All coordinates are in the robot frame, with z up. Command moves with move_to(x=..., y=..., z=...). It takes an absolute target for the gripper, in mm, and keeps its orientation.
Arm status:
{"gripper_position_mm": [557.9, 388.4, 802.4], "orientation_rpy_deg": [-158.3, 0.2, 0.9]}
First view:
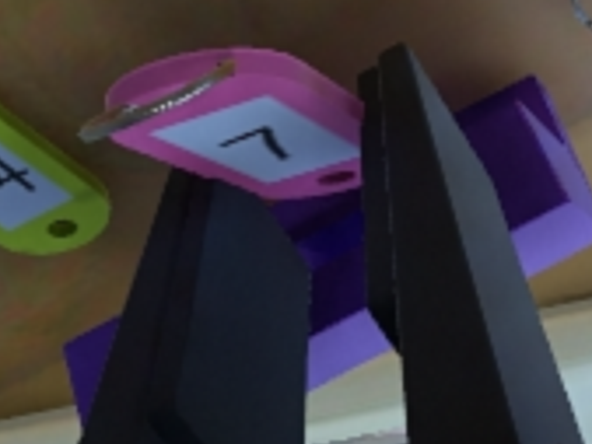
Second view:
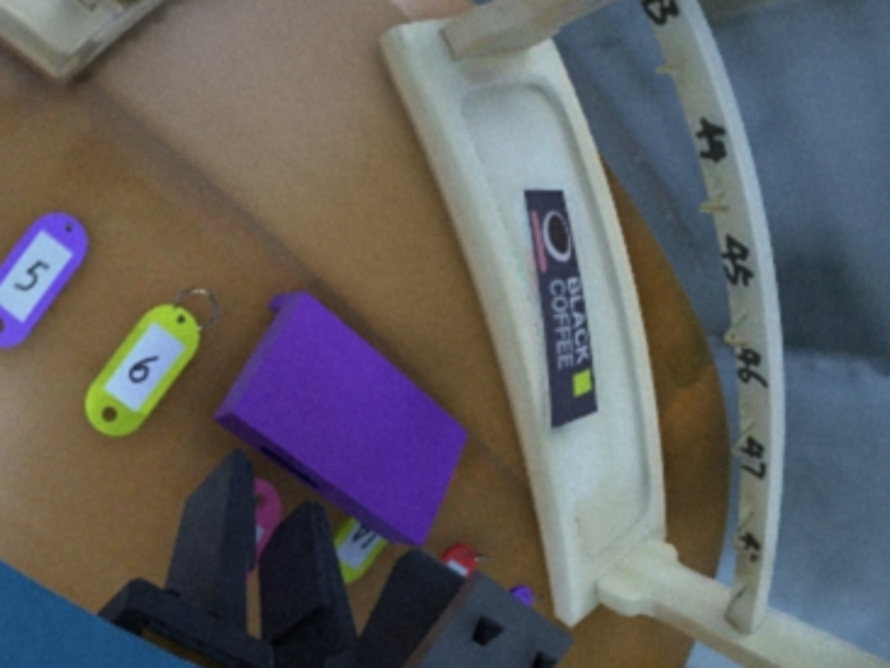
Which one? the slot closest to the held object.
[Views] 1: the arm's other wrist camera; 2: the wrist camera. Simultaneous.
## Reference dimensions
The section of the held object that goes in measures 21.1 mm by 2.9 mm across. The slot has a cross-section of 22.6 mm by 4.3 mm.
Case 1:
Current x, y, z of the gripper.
[557.9, 388.4, 802.4]
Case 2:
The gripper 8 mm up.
move_to(x=557.9, y=388.4, z=810.4)
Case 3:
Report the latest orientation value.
[-158.3, 0.2, 0.9]
